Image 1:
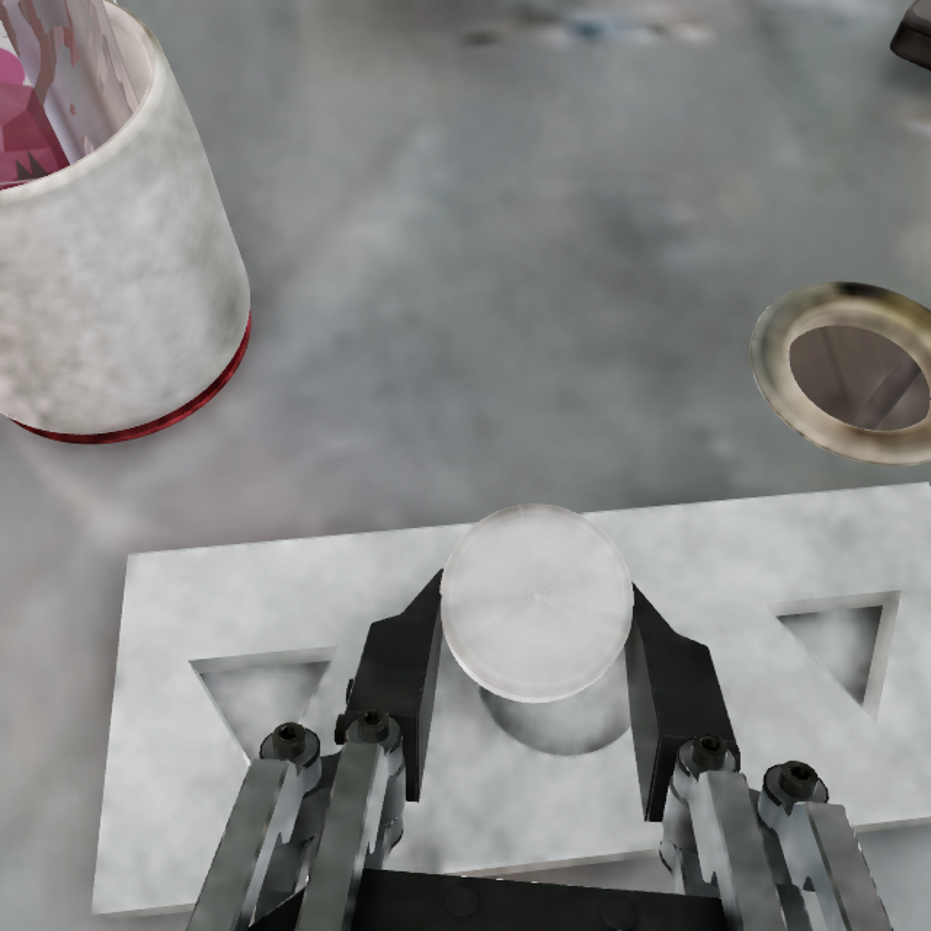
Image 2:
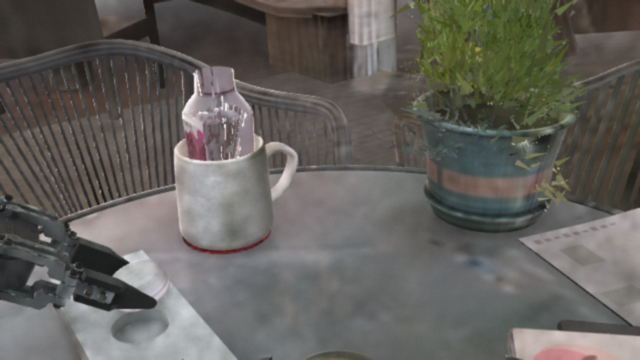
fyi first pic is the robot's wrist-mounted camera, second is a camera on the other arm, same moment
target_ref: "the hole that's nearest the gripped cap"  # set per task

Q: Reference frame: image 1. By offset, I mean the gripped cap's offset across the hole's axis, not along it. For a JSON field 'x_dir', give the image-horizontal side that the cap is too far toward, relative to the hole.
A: left
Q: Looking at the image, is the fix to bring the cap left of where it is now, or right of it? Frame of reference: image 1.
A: The fix is to bring it right.
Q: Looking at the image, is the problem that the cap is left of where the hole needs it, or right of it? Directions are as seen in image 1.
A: It's left of it.
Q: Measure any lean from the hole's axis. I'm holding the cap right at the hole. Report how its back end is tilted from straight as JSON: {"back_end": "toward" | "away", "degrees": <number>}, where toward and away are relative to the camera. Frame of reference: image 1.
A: {"back_end": "toward", "degrees": 13}
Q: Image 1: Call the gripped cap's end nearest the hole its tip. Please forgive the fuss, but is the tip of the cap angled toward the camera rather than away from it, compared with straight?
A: No
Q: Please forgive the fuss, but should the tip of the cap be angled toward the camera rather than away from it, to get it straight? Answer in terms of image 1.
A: Yes
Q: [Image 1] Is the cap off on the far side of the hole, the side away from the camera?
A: Yes
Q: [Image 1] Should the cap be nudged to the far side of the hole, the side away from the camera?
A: No
